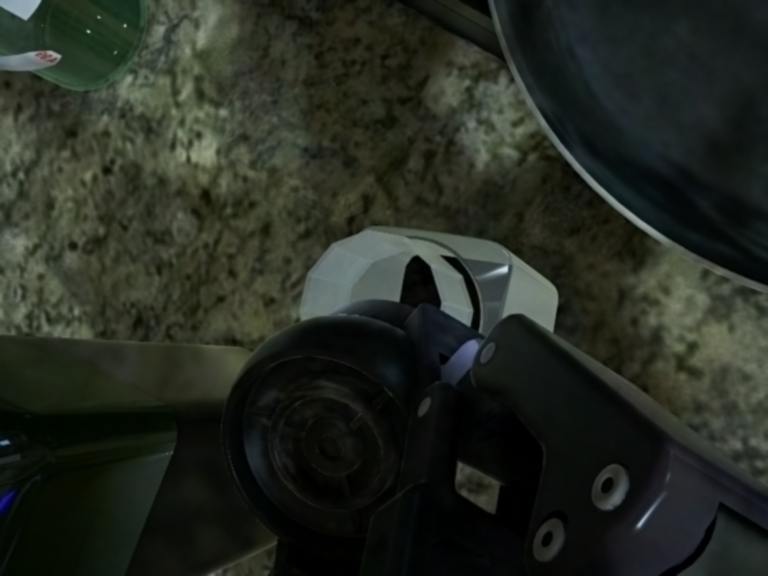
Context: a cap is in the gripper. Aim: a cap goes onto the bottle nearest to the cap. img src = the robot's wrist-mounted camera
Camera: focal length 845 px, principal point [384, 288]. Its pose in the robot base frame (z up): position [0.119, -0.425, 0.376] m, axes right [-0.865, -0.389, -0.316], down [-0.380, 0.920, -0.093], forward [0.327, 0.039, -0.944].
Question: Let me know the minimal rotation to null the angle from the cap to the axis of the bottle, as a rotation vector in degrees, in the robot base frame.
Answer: [19, 6, 0]
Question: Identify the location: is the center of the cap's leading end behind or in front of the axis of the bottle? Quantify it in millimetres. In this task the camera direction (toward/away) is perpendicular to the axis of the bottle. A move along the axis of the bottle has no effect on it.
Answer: in front, 9.0 mm
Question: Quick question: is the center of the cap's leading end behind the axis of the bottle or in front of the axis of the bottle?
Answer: in front
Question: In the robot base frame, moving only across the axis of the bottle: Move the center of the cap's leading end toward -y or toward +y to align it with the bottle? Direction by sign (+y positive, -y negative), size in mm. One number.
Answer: -16.8
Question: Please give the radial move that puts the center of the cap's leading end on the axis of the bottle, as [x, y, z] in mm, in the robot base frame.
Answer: [15.4, -16.8, 0.0]
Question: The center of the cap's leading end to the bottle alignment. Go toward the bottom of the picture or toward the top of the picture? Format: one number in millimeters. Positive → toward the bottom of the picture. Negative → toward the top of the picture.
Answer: -21.0
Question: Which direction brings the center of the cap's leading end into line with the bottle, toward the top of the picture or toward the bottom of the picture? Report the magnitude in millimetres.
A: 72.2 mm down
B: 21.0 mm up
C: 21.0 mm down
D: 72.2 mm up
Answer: B
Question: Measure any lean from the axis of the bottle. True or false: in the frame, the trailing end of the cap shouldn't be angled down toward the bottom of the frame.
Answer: True
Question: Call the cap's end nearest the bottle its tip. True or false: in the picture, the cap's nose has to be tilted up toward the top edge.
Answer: False
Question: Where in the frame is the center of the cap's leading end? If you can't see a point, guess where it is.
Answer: [384, 390]
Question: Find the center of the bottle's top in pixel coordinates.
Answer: [371, 307]
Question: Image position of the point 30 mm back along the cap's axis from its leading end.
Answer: [338, 439]
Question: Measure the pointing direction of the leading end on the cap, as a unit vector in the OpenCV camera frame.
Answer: [0.33, -0.24, 0.91]
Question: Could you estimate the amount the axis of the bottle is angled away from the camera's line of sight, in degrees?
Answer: 20°
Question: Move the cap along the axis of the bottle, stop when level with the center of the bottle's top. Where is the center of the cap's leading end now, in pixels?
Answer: [397, 389]
